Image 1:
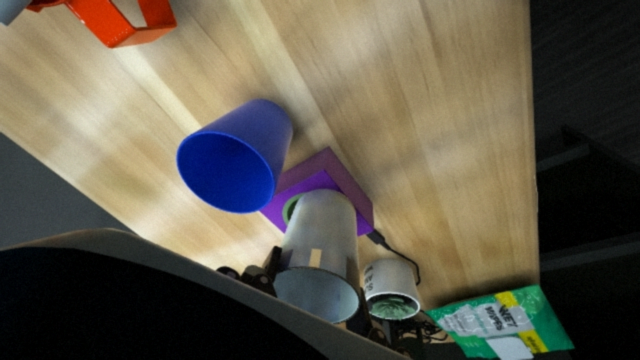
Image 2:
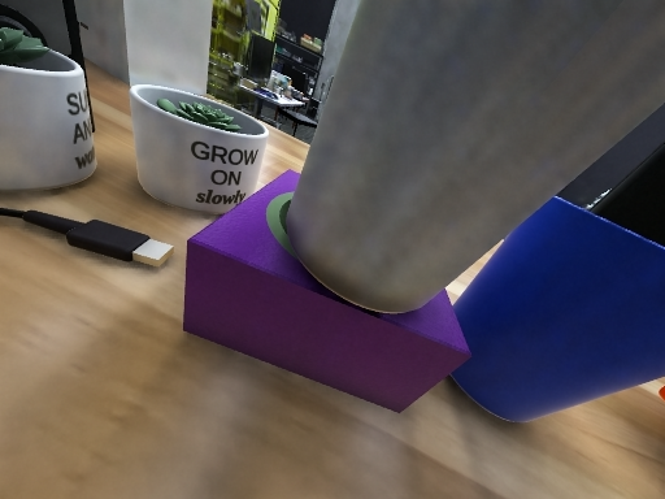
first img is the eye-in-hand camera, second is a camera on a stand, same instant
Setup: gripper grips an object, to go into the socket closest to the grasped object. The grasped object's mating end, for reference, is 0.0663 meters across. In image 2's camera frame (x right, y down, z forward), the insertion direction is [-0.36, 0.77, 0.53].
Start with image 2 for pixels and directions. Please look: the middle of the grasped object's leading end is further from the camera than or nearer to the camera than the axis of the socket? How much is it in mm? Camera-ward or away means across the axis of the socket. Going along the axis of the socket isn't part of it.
16.3 mm nearer
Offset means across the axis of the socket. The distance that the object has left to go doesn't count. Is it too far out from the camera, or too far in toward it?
Too far in toward the camera, 16.3 mm.
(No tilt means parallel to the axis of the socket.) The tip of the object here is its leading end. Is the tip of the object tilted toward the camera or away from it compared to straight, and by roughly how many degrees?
Away from the camera, 3°
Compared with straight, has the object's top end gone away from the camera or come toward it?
Toward
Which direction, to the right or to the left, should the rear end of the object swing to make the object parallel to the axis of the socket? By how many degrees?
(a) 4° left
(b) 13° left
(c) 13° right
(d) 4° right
a
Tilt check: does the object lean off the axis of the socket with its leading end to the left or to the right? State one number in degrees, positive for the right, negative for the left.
-4
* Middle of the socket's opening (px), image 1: [316, 218]
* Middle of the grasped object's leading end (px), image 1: [325, 212]
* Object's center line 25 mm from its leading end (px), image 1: [322, 228]
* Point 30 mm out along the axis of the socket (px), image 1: [312, 240]
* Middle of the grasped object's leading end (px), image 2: [359, 249]
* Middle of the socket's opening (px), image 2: [348, 231]
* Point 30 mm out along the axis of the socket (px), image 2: [376, 173]
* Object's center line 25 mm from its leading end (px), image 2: [392, 199]
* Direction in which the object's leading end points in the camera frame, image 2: [-0.41, 0.71, 0.57]
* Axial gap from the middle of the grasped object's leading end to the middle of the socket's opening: 3.3 mm
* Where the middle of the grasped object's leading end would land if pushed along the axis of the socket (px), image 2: [356, 255]
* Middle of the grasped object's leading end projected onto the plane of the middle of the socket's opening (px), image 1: [325, 210]
